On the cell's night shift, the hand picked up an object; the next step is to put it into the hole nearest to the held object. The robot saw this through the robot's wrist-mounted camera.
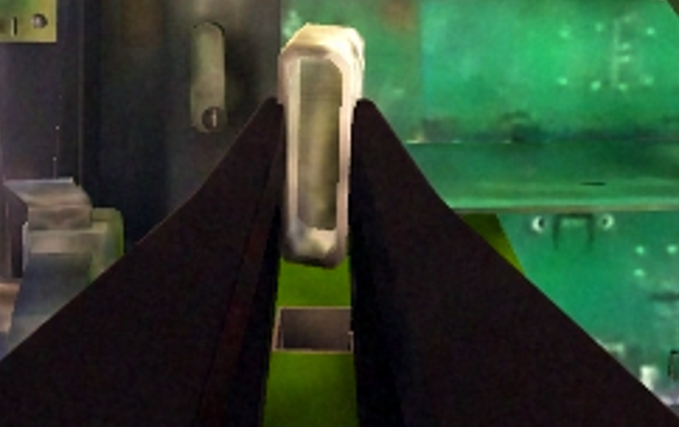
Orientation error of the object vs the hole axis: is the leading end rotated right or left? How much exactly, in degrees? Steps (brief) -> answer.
Leading end at (316, 245)
30 mm back along its center line: (322, 70)
If it were straight, that would be at (320, 61)
The difference has a component of 2.0 px right
At about 6.43 px/mm, that's 2.0 / 6.43 = 0.3 mm
Its back end leans asin(0.3 / 30) = 1° that way, so its leading end points left
Answer: left, 1°

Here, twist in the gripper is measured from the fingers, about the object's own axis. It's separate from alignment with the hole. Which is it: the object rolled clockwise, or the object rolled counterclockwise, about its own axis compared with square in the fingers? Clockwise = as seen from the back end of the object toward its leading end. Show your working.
Across its leading end, its midline runs from (285, 241) to (348, 250)
Square in the fingers, that would run from (284, 245) to (349, 246)
So it's rolled about 13° clockwise
Answer: clockwise

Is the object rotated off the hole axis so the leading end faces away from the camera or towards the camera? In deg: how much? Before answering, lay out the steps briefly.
If it were straight, the object would be seen about 63° from end-on
It's seen about 55° from end-on
Its back end leans 63 - 55 = 8° towards the camera, so its leading end points away from the camera
Answer: away, 8°

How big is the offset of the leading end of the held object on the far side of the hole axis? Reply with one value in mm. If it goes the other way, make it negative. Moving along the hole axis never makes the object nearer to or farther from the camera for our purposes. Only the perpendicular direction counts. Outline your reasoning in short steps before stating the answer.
Leading end at (316, 245), hole at (315, 328)
Gap along the axis ≈ 16.3 mm
Pushed straight in, it lands at (314, 344)
Its miss has a component of 15.8 px towards the camera
Scale that way ≈ 3.74 px/mm
Offset = 15.8 / 3.74 = 4.2 mm
Answer: -4.2

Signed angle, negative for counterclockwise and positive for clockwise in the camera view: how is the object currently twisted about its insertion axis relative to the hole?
11°

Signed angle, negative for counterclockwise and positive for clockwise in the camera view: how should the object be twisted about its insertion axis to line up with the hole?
-11°

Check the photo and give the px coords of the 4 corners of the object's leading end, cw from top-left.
(293, 222), (354, 231), (342, 271), (276, 261)

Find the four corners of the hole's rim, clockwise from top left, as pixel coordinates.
(281, 307), (352, 308), (353, 350), (275, 349)

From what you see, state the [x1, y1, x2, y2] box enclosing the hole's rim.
[275, 307, 353, 350]

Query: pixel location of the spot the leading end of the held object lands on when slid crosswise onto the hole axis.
(317, 233)
